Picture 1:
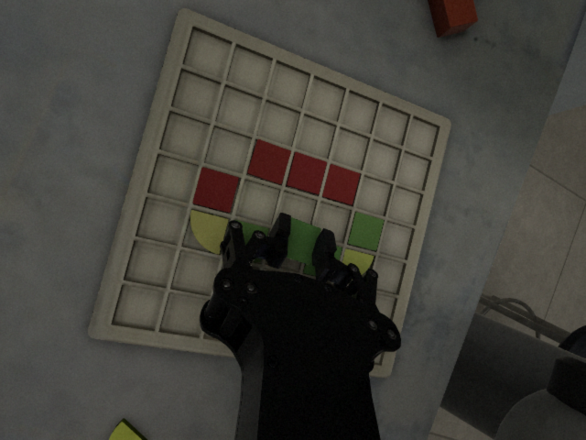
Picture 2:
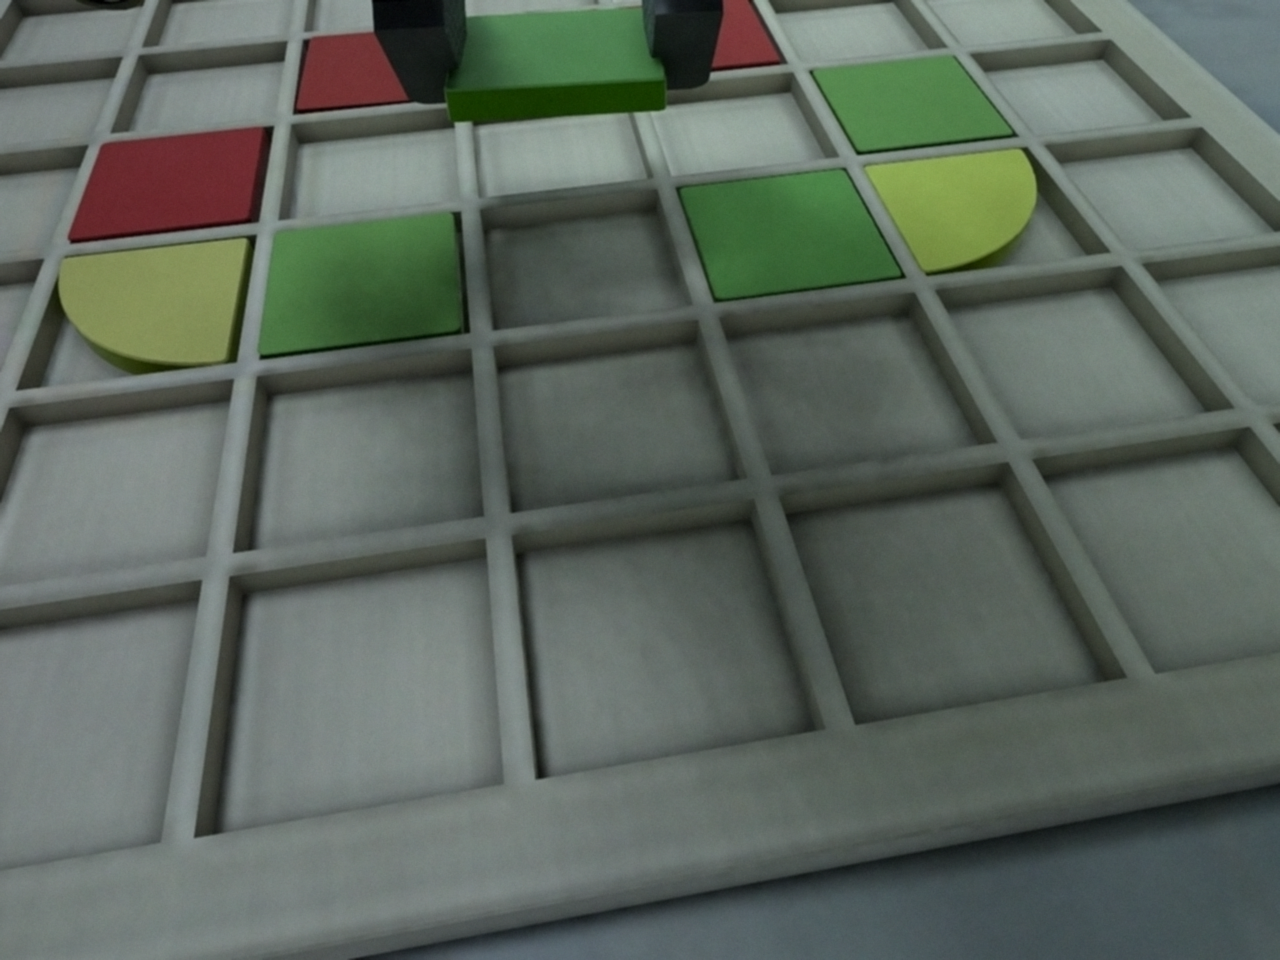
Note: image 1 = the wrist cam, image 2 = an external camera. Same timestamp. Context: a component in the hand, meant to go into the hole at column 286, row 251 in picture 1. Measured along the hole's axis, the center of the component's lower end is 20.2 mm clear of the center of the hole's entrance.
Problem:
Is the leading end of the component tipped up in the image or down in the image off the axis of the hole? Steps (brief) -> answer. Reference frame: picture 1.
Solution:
Leading end at (297, 240)
10 mm back along its center line: (301, 240)
If it were straight, that would be at (301, 242)
The difference has a component of 1.9 px up in the image
At about 1.57 px/mm, that's 1.9 / 1.57 = 1.2 mm
Its tail end leans asin(1.2 / 10) = 7° that way, so its leading end points down in the image
Final answer: Down
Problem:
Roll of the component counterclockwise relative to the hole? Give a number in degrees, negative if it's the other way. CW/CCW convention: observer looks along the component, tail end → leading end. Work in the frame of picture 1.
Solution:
-5
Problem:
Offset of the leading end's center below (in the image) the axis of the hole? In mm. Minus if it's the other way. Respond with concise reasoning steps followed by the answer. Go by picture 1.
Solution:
Leading end at (297, 240), hole at (286, 251)
Gap along the axis ≈ 20.2 mm
Pushed straight in, it lands at (290, 237)
Its miss has a component of 13.7 px up in the image
Scale that way ≈ 1.35 px/mm
Offset = 13.7 / 1.35 = 10.1 mm
Final answer: -10.1
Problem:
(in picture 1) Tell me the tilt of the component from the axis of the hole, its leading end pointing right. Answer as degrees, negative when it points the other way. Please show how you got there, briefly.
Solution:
Leading end at (297, 240)
10 mm back along its center line: (301, 240)
If it were straight, that would be at (301, 242)
The difference has a component of 0.7 px right
At about 1.52 px/mm, that's 0.7 / 1.52 = 0.5 mm
Its tail end leans asin(0.5 / 10) = 3° that way, so its leading end points left
Final answer: -3
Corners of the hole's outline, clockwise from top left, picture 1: (274, 229), (308, 238), (299, 273), (264, 265)
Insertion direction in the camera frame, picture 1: [-0.24, -0.03, 0.97]
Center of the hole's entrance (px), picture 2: (580, 254)
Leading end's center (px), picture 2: (557, 75)
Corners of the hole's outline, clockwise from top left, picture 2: (479, 209), (657, 188), (694, 305), (490, 331)
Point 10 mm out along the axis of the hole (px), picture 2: (575, 192)
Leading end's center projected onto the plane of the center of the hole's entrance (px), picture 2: (570, 210)
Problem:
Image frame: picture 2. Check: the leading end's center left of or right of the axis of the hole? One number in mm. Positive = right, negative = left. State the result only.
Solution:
-0.9
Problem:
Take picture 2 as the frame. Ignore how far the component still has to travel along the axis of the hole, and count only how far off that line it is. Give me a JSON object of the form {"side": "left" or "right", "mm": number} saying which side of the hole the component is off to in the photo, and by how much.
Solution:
{"side": "left", "mm": 0.9}
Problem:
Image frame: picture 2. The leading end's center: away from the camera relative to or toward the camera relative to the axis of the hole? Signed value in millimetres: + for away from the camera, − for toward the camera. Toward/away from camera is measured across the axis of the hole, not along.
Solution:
10.4
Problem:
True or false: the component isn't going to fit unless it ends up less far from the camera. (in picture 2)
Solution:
True
